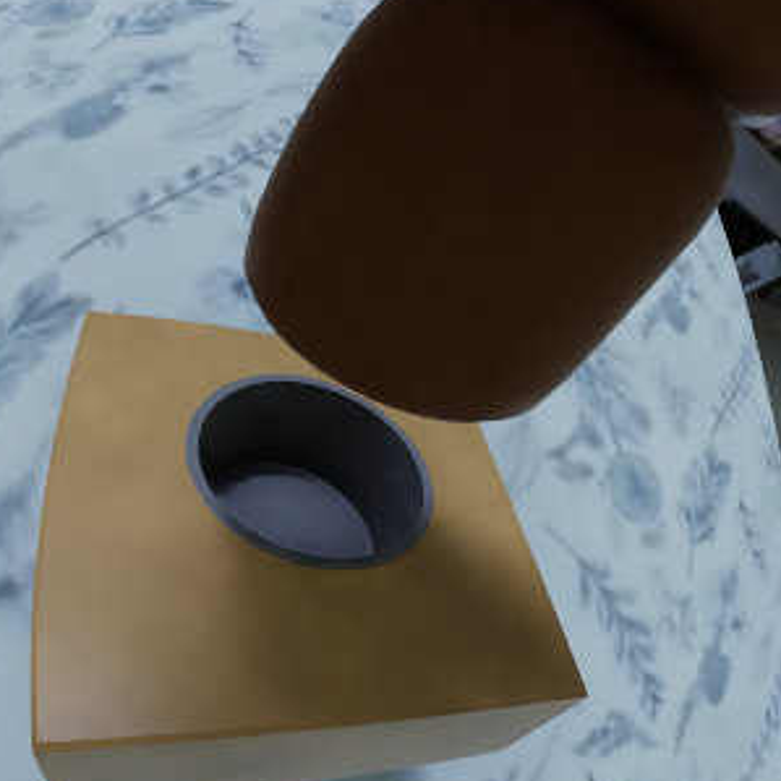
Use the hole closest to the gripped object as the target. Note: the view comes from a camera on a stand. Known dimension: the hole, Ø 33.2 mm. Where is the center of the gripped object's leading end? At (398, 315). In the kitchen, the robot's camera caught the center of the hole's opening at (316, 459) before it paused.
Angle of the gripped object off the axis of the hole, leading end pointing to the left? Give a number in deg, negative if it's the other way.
1
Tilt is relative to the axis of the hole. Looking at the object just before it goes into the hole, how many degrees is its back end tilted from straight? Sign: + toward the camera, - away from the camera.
+2°
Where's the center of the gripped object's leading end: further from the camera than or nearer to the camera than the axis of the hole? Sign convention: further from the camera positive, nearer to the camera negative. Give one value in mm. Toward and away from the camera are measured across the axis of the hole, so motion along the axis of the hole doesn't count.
-10.8
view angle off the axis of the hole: 49°
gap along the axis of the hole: 30.0 mm
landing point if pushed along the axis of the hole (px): (294, 512)
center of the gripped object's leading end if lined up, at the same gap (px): (416, 277)
